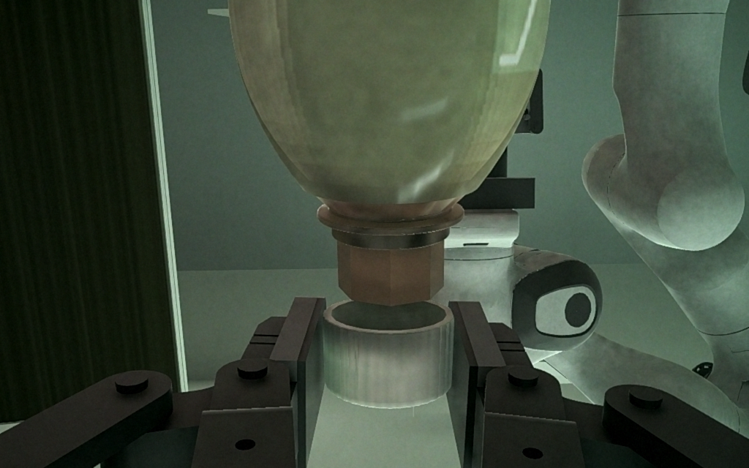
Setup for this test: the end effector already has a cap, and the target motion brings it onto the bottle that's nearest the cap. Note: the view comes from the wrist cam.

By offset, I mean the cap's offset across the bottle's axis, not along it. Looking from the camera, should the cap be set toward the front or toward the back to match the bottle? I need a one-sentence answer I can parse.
It should be set toward the back.
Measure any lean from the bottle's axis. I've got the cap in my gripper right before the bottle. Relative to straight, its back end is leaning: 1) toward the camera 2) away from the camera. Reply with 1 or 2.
1
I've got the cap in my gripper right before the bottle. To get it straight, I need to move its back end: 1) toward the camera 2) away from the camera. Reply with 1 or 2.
2
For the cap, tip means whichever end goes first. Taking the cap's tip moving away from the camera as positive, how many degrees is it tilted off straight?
6°
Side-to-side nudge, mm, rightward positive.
0.6 mm
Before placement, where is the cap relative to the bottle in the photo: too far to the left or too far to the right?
It's too far to the left.
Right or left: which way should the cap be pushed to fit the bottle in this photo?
It should be pushed to the right.
